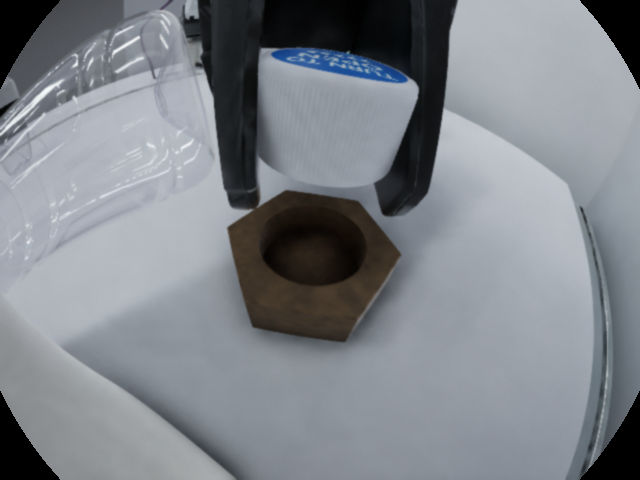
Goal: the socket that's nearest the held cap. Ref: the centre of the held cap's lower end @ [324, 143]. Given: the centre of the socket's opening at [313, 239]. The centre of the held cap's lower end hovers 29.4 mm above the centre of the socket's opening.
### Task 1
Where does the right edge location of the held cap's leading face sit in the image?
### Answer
[390, 157]
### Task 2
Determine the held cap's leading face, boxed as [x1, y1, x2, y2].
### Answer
[254, 115, 391, 188]
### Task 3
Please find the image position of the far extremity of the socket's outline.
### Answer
[317, 206]
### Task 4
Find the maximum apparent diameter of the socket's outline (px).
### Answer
109 px
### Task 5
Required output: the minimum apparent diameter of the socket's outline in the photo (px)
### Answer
79 px
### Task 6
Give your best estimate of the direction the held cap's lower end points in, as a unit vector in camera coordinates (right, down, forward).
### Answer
[-0.15, 0.60, 0.78]
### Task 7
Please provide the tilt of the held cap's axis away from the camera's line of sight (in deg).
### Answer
61°
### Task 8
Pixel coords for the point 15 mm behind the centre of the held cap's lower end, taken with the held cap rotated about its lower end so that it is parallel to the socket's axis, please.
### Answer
[333, 75]
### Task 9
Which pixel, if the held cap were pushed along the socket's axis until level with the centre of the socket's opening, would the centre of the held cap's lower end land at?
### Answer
[312, 238]
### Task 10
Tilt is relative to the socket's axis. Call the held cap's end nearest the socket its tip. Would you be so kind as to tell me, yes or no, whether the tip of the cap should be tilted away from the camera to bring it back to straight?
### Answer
No
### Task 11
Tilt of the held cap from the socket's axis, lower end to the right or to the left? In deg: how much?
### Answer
Left, 3°
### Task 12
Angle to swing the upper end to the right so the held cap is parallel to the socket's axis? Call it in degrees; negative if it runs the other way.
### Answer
-3
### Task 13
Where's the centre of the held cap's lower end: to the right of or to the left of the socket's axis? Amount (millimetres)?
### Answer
0 mm
